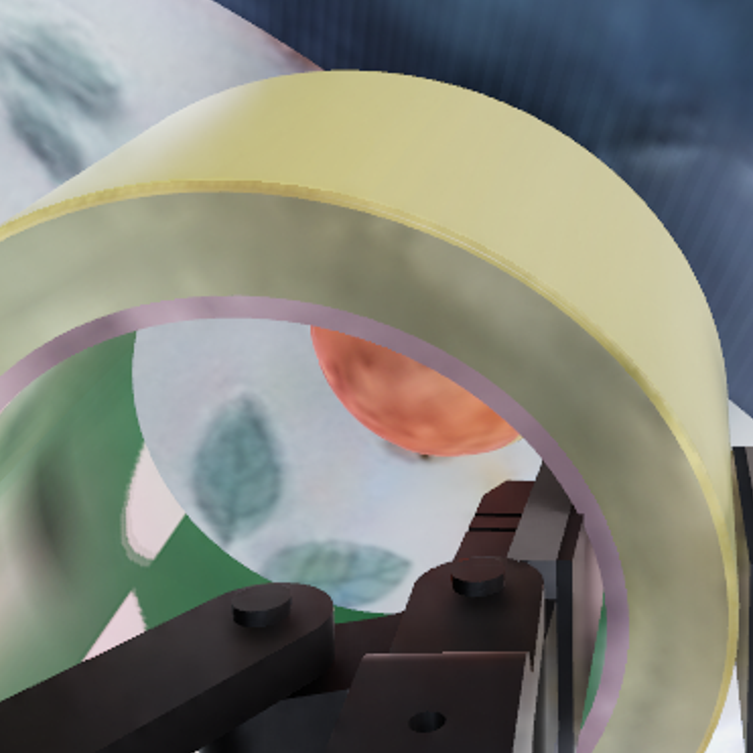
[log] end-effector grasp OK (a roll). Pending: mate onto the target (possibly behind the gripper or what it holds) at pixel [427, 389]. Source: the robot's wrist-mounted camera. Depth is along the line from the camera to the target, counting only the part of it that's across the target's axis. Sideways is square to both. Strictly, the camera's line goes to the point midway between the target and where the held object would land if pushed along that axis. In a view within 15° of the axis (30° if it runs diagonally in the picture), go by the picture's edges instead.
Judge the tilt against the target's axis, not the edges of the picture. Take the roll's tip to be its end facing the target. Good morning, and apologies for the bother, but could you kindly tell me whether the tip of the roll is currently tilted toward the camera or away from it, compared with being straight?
Away
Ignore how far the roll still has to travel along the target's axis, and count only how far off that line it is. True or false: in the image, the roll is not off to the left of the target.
False
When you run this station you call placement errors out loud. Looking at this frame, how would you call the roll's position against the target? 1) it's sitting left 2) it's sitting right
1
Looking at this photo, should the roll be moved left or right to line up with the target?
It should be moved right.
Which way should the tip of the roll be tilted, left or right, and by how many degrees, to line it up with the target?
Left, 1.8 degrees
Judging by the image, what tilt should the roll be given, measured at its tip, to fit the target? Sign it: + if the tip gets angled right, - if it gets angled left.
-1.8°
